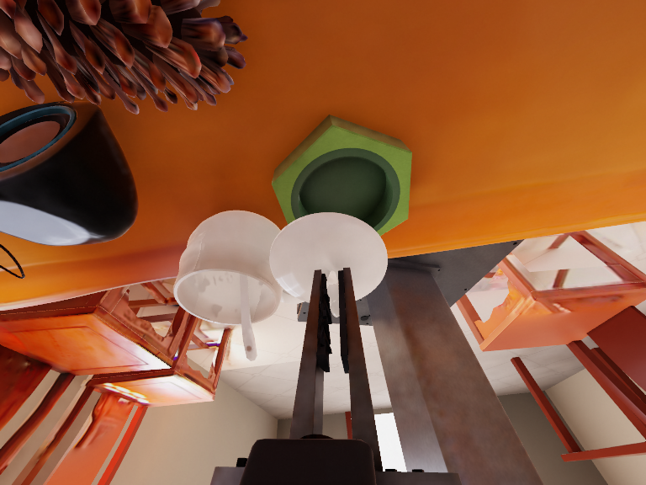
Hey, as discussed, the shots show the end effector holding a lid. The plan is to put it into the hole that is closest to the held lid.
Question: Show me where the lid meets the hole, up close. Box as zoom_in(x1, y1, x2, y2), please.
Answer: zoom_in(200, 130, 430, 360)
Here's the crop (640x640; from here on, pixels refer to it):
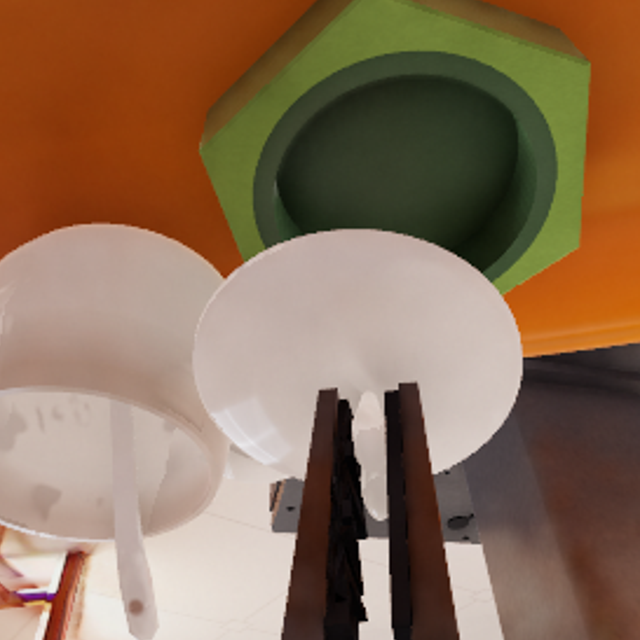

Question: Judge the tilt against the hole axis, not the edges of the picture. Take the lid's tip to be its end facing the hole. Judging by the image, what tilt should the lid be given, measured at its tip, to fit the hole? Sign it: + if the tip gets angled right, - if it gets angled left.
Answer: -4°

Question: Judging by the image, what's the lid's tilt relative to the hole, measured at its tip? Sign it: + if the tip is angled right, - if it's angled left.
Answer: 4°

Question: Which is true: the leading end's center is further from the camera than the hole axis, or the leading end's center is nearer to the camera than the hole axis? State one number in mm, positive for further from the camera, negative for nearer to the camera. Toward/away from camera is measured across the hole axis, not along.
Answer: 6

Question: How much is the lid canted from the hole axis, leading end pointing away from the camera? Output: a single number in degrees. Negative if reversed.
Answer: 9

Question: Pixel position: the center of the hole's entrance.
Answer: (404, 203)

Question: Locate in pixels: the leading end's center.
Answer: (356, 371)

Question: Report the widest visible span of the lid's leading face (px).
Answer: 326 px

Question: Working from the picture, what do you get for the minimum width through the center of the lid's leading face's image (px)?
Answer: 250 px

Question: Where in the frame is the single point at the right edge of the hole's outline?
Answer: (536, 180)

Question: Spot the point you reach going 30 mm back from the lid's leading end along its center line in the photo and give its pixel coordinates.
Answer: (354, 470)

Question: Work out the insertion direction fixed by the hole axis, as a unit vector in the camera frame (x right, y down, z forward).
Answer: [-0.06, -0.68, 0.73]

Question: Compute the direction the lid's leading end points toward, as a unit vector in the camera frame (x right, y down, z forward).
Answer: [0.03, -0.57, 0.82]

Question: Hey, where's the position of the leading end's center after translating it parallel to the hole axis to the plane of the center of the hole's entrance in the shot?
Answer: (342, 232)

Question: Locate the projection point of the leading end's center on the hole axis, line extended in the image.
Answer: (437, 339)
